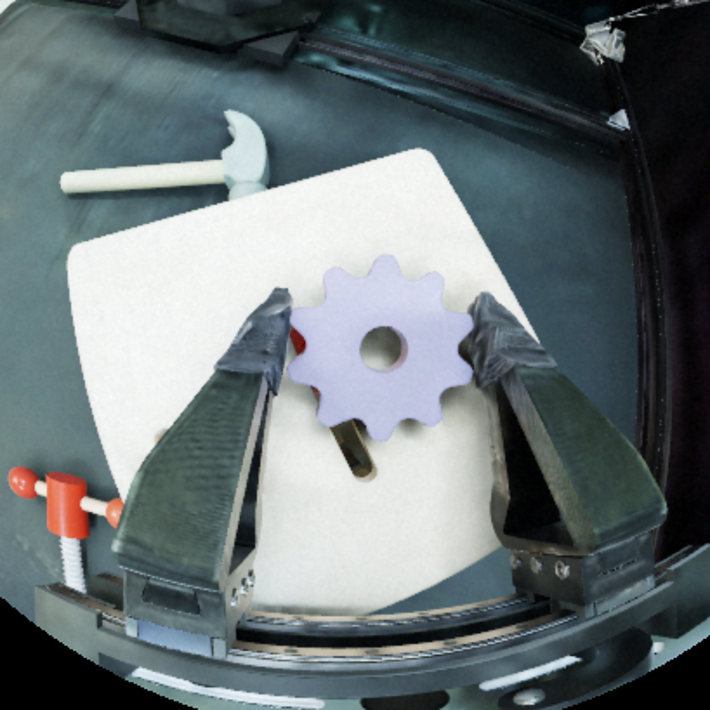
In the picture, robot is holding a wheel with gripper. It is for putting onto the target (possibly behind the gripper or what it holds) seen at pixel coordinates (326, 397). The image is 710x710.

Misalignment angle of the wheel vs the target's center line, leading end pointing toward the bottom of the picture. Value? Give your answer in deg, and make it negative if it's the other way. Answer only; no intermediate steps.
-12

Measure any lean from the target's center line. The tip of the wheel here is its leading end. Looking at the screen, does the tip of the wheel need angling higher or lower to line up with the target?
Lower

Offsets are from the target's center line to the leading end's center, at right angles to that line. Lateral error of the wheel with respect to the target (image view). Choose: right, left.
Right

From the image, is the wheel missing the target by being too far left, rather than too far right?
No

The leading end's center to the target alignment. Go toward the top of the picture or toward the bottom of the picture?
Down

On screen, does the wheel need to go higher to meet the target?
No

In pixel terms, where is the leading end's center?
[379, 347]

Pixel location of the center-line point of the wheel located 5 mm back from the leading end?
[382, 349]

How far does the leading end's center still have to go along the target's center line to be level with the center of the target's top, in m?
Unclear when looking along the axis: probably 0.0040 to 0.0180 m. A look from the side would settle it.

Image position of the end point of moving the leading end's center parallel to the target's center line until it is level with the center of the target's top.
[374, 351]

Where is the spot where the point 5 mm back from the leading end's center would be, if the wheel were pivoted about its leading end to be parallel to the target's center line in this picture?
[382, 345]

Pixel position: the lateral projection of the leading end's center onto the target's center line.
[328, 397]
